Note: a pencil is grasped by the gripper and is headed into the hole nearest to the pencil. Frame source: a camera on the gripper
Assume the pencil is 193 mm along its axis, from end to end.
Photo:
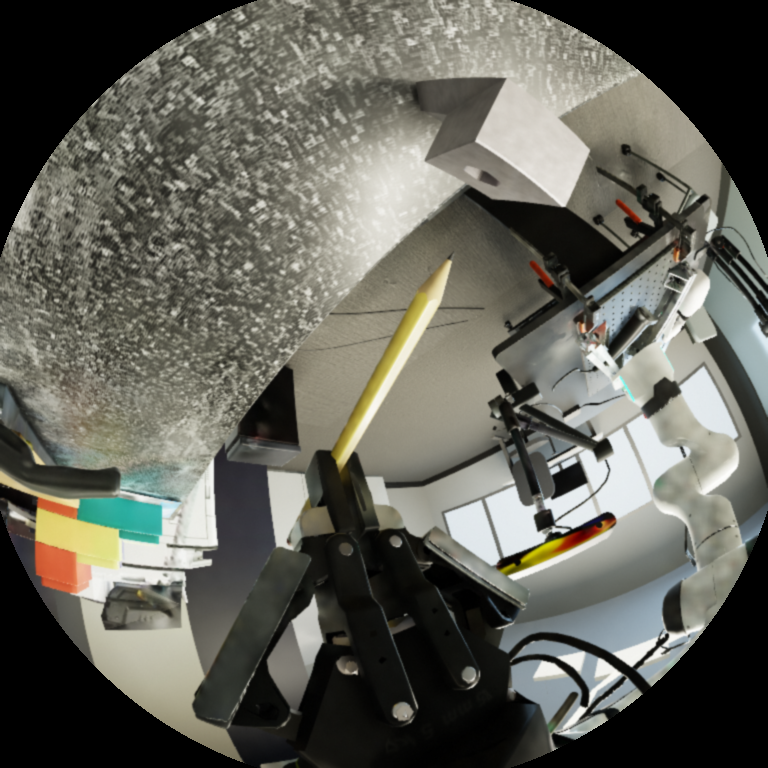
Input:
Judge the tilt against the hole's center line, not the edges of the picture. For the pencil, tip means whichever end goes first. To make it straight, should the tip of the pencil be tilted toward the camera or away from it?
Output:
The tip should be tilted 2° toward the camera.

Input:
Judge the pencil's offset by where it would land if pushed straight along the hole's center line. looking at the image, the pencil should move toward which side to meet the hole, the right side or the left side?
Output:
the left side

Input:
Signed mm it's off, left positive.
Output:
-2 mm

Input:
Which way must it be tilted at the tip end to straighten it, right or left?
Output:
left
